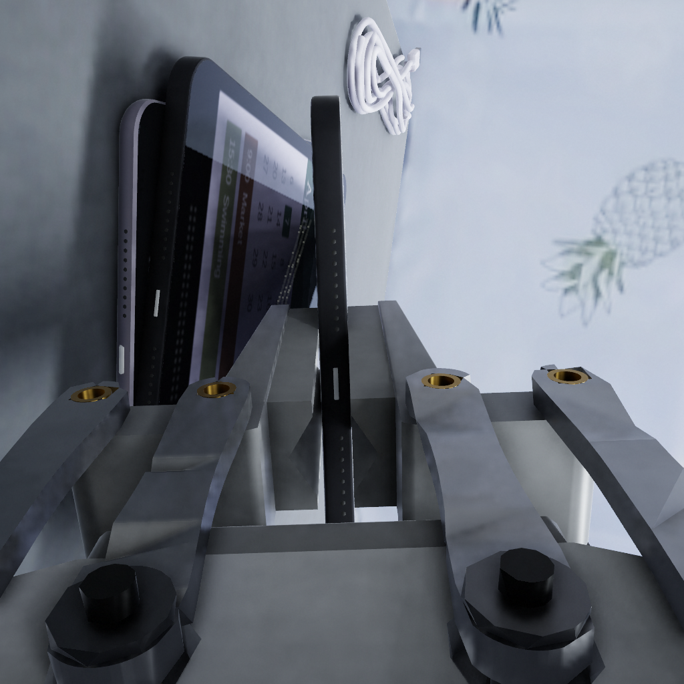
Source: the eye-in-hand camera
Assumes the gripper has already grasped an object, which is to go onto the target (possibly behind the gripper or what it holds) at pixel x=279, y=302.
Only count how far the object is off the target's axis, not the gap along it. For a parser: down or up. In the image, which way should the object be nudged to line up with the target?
up

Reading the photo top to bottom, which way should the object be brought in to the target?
Toward the top

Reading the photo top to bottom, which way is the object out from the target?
Toward the bottom

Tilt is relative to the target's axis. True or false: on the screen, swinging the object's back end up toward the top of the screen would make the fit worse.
True

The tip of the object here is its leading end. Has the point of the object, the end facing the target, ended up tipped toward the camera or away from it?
Toward the camera

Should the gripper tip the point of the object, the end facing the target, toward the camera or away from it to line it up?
Away from it

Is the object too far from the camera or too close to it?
Too close to the camera, by 20.0 mm.
